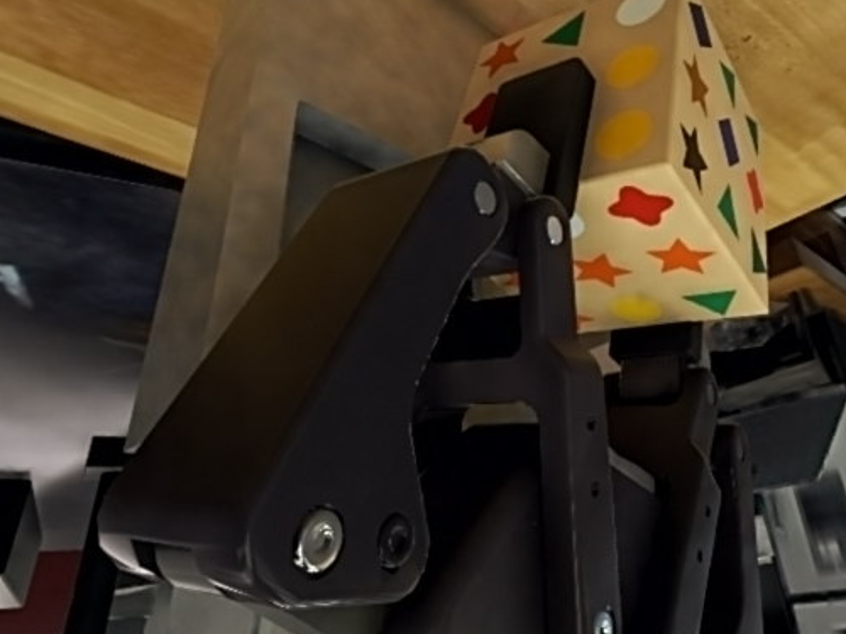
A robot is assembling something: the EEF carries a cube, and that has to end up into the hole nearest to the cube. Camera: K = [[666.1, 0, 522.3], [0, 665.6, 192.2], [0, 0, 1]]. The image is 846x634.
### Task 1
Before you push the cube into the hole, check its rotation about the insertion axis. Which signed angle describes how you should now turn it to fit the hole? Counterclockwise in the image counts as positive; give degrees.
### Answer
+12°
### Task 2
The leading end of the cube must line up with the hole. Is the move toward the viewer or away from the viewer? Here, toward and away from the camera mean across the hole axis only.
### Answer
toward
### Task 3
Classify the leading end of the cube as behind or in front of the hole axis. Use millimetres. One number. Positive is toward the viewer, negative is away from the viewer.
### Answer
-26
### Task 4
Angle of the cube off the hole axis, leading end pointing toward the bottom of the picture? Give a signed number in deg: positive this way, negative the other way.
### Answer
-14
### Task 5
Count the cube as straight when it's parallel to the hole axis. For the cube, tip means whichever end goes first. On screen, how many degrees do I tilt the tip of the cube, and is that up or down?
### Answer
14°, down
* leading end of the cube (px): (515, 192)
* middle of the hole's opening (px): (395, 245)
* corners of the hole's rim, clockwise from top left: (297, 97), (476, 188), (488, 387), (267, 335)
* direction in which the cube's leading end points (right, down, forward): [-0.83, 0.19, 0.53]
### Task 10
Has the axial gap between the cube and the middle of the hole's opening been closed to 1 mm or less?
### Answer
no
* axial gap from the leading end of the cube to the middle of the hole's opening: 22 mm
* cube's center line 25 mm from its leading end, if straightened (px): (589, 150)
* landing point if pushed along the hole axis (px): (457, 225)
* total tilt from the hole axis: 14°
